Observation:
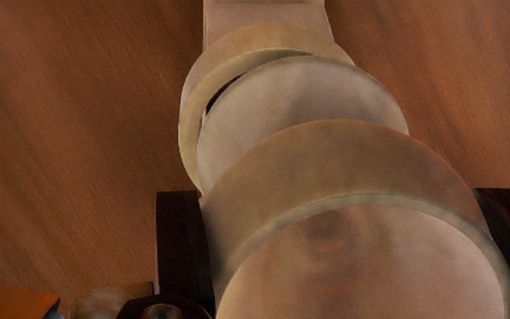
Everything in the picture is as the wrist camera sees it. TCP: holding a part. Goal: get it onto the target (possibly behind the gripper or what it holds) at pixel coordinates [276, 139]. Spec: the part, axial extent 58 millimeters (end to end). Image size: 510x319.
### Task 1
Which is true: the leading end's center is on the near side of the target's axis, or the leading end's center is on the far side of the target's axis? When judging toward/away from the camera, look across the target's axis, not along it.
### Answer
near side
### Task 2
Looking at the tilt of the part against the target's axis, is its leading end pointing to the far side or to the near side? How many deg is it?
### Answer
0 deg
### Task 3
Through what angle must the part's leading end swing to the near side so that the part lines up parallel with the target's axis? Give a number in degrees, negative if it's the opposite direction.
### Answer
0
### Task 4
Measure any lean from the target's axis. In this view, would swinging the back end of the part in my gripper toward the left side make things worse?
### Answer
No
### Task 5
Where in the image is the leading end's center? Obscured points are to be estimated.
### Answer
[301, 150]
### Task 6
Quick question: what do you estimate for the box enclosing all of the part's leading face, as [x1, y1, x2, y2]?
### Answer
[196, 53, 405, 240]
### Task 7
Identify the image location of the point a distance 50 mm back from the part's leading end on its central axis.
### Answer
[350, 303]
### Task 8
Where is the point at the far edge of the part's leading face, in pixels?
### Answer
[313, 239]
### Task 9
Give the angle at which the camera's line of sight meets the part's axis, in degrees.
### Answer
29 deg
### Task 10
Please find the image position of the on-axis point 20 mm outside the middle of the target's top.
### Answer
[283, 189]
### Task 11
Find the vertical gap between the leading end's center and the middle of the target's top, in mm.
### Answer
7.5 mm
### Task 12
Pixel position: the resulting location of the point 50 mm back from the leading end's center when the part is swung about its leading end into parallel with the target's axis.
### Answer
[327, 308]
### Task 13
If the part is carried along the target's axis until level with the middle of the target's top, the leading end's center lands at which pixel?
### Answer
[298, 132]
